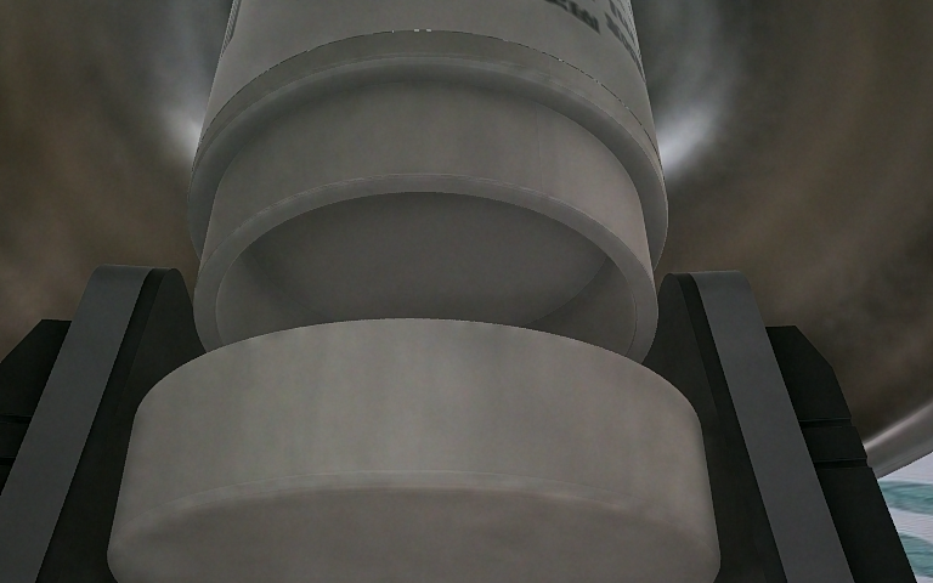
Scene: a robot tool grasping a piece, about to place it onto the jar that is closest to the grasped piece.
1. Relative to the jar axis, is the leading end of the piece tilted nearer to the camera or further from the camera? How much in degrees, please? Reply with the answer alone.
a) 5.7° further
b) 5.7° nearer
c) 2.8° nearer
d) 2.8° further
b

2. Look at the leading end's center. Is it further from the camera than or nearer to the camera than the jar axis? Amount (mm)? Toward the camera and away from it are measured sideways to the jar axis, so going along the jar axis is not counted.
Further, 6.1 mm

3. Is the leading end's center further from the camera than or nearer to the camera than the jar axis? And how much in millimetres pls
Further, 6.1 mm

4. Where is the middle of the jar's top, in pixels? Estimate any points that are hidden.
(427, 337)

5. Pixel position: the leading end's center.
(420, 456)

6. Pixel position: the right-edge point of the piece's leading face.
(692, 460)

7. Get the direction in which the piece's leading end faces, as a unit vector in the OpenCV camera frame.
[-0.01, -0.85, 0.53]

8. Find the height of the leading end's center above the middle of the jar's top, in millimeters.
9.2 mm

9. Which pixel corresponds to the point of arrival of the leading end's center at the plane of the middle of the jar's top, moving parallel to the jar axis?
(422, 372)

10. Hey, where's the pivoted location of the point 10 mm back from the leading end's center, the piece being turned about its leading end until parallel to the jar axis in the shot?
(418, 560)
